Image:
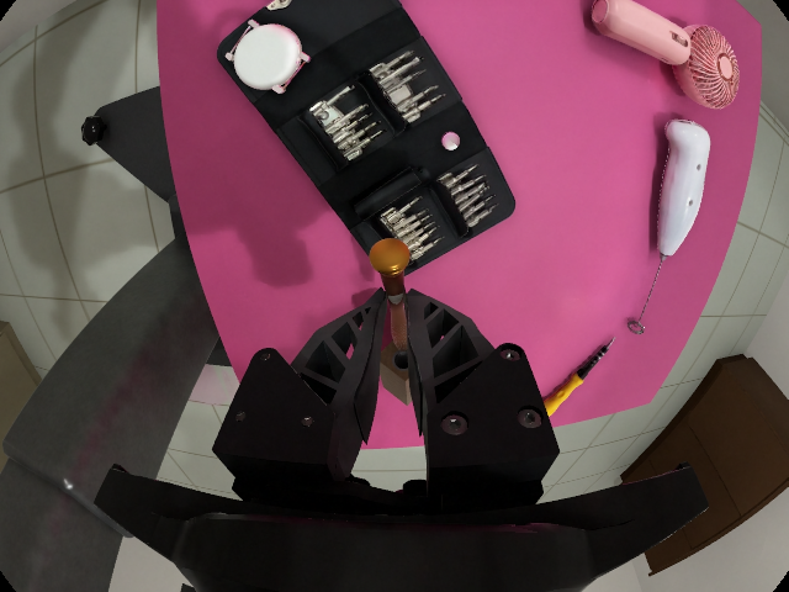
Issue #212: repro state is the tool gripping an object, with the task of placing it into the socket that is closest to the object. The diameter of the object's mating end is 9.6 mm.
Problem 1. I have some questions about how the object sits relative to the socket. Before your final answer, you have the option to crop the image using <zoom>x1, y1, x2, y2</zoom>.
<zoom>320, 270, 450, 400</zoom>
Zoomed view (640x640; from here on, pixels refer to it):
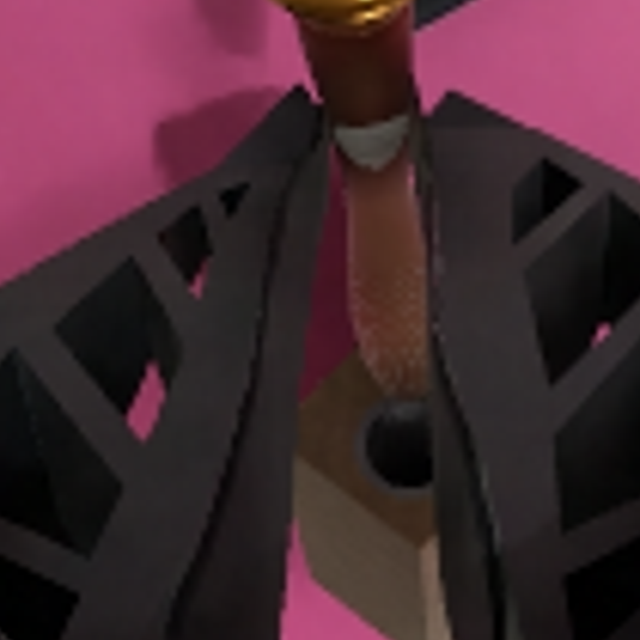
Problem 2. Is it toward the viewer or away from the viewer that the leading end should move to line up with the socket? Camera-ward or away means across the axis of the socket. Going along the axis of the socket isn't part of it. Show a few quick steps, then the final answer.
Leading end at (406, 379), socket at (411, 445)
Gap along the axis ≈ 9.2 mm
Pushed straight in, it lands at (408, 410)
Its miss has a component of 34.8 px away from the viewer
Scale that way ≈ 7.4 px/mm
Offset = 34.8 / 7.4 = 4.7 mm
Final answer: toward
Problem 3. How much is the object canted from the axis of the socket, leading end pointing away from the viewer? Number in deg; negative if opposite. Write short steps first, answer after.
Leading end at (406, 379)
50 mm back along its center line: (379, 203)
If it were straight, that would be at (389, 156)
The difference has a component of 44.4 px toward the viewer
At about 9.23 px/mm, that's 44.4 / 9.23 = 4.8 mm
Its tail end leans asin(4.8 / 50) = 6° that way, so its leading end points away from the viewer
Final answer: 6
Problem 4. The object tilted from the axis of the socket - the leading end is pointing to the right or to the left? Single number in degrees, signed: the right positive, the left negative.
1
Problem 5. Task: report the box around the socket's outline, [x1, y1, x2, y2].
[364, 402, 457, 488]
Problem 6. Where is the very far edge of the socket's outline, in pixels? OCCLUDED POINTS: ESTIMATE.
(408, 402)
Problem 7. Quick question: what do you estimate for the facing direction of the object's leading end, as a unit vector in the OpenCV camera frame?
[0.07, 0.46, 0.88]
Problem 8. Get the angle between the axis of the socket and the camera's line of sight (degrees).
22
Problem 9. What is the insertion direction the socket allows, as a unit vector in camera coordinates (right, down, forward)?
[0.05, 0.55, 0.83]
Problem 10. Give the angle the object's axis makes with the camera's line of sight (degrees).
19
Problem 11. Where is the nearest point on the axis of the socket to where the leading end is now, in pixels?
(409, 415)
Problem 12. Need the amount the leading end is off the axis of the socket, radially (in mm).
4.7
